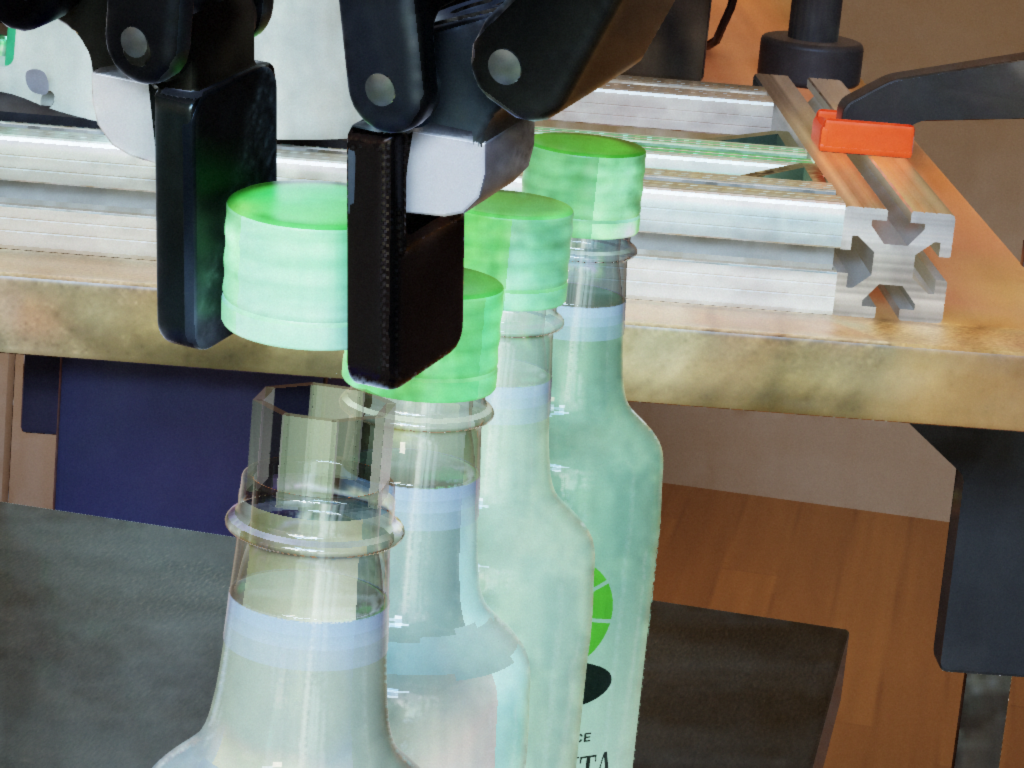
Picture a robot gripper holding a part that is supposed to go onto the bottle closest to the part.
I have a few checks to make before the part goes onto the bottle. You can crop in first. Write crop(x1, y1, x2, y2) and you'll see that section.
crop(110, 120, 480, 490)
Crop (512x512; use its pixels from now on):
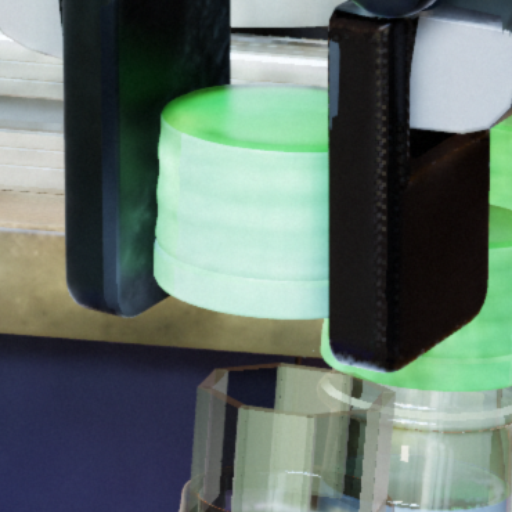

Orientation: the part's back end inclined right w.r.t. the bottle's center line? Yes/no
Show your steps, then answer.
Bottom at (279, 280)
10 mm back along its center line: (283, 187)
If it were straight, that would be at (286, 185)
The difference has a component of 3.0 px left
At about 9.86 px/mm, that's 3.0 / 9.86 = 0.3 mm
Its back end leans asin(0.3 / 10) = 2° that way, so its bottom points right
Final answer: no

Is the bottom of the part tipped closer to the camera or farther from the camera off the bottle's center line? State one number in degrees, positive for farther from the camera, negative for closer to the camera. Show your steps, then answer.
If it were straight, the part would be seen about 76° from end-on
It's seen about 72° from end-on
Its back end leans 76 - 72 = 4° closer to the camera, so its bottom points farther from the camera
Final answer: 4

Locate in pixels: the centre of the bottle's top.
(297, 389)

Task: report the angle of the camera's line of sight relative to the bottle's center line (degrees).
75

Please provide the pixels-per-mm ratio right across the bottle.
9.7

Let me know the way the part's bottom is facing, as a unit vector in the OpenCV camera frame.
[-0.06, 0.95, 0.32]

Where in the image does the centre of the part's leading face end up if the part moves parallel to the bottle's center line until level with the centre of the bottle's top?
(271, 384)

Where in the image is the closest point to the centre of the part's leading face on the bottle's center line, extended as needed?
(305, 286)

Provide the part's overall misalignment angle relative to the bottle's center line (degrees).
4
